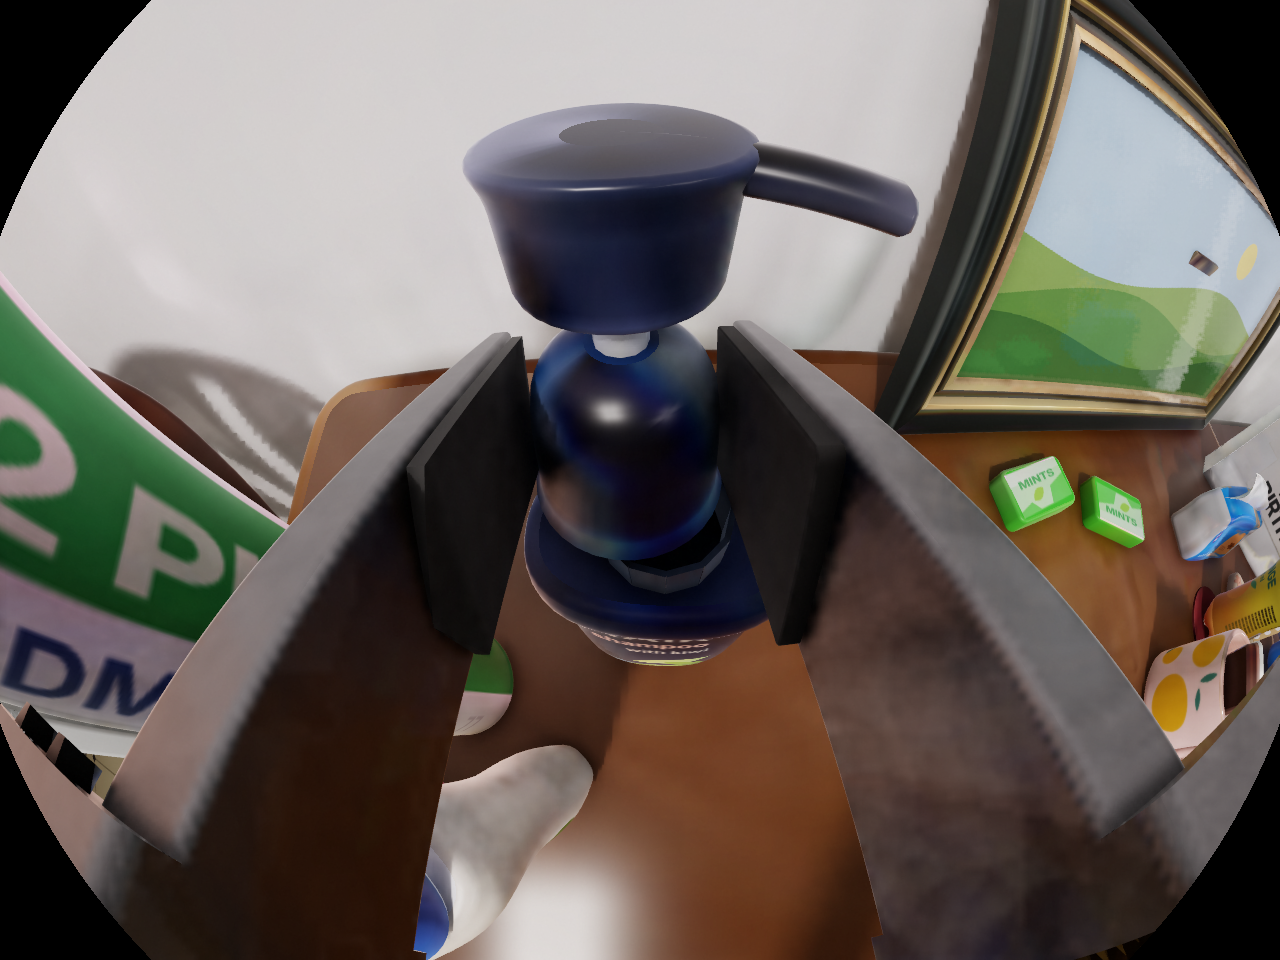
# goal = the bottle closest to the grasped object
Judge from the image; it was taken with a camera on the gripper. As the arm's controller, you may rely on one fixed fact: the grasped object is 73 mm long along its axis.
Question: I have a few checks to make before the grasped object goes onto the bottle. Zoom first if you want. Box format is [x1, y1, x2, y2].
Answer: [260, 20, 1000, 760]
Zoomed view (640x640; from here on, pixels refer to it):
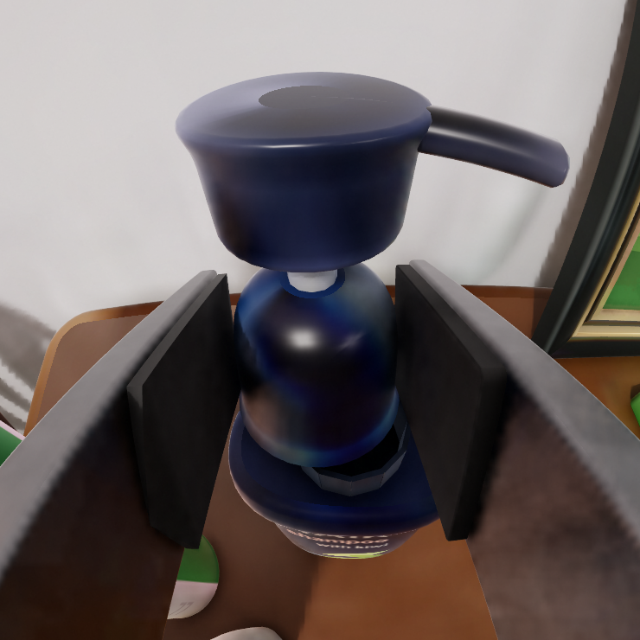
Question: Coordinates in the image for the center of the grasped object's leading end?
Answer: (318, 392)
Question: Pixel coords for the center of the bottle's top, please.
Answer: (350, 420)
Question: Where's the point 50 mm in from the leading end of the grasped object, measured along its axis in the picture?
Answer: (310, 228)
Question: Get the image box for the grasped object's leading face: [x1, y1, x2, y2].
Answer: [239, 331, 399, 466]
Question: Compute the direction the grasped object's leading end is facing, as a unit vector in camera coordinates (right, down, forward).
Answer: [0.01, 0.52, 0.85]
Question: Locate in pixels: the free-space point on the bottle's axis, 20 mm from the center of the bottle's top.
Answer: (352, 384)
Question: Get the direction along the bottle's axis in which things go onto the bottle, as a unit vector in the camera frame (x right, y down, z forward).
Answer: [0.03, 0.44, 0.90]
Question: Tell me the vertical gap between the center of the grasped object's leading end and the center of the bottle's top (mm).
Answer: 2.9 mm
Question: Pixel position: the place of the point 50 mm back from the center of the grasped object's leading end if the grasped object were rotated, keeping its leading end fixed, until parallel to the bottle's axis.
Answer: (301, 246)
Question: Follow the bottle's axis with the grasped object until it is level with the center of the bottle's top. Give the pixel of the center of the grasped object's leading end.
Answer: (319, 397)
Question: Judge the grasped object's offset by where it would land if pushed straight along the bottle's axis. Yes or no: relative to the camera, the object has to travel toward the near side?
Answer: Yes
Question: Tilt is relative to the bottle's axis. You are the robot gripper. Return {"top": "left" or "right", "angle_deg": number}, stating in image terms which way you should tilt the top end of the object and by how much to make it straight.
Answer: {"top": "left", "angle_deg": 2}
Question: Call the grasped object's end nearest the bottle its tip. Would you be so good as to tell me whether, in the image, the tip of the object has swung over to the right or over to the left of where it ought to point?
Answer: It has swung 2° over to the left.
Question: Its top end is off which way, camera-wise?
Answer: Away from the camera.
